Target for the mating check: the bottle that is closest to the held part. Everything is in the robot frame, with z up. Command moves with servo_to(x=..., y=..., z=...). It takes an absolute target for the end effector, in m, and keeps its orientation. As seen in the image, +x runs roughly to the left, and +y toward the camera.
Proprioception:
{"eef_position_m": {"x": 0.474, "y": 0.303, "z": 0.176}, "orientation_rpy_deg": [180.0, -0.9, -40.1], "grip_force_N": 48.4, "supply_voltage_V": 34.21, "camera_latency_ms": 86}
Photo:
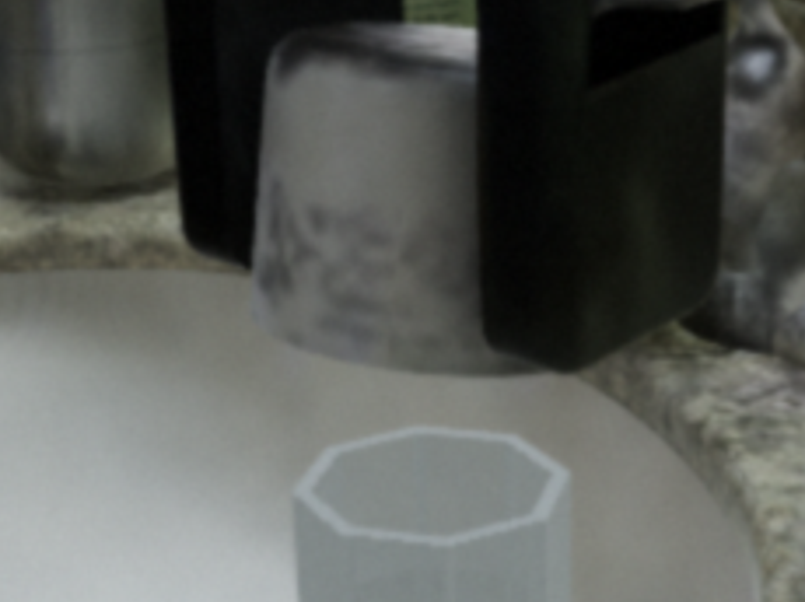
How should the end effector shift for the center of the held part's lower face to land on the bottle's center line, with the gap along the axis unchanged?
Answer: servo_to(x=0.474, y=0.303, z=0.176)
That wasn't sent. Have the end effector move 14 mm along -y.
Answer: servo_to(x=0.474, y=0.289, z=0.176)
